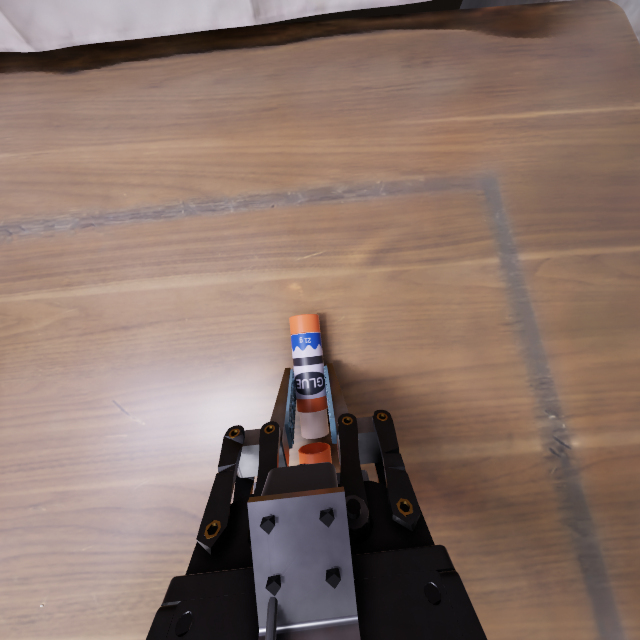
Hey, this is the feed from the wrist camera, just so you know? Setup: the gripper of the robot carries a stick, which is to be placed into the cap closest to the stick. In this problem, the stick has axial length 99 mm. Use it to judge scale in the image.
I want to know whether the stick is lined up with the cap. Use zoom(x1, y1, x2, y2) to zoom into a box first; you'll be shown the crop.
zoom(240, 330, 380, 470)
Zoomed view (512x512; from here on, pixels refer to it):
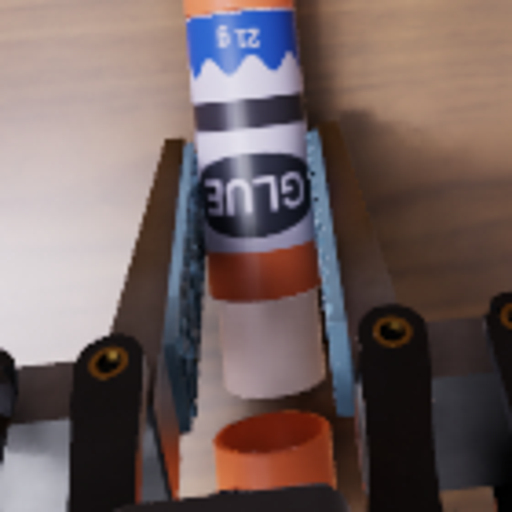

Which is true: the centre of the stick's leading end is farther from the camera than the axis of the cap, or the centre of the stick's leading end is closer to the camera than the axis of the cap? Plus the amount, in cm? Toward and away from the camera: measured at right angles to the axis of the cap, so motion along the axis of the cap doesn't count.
Hard to tell from this view: somewhere between 0.40 cm closer and 0.60 cm farther. I'd look again from closer, or from another side.

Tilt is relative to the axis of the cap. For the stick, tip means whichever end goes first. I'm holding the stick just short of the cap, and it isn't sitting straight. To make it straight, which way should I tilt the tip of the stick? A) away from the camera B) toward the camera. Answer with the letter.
B

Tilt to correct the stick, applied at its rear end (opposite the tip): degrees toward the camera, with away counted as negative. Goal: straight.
-3°

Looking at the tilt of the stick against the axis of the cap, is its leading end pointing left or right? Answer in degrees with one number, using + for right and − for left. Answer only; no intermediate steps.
0
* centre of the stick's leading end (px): (275, 378)
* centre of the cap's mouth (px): (271, 431)
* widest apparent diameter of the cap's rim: 105 px
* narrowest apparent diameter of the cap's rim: 36 px
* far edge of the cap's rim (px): (270, 414)
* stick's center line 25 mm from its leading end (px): (264, 264)
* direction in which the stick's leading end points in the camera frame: [0.10, 0.99, -0.13]
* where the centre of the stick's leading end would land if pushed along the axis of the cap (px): (280, 427)
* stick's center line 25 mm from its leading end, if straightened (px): (264, 263)
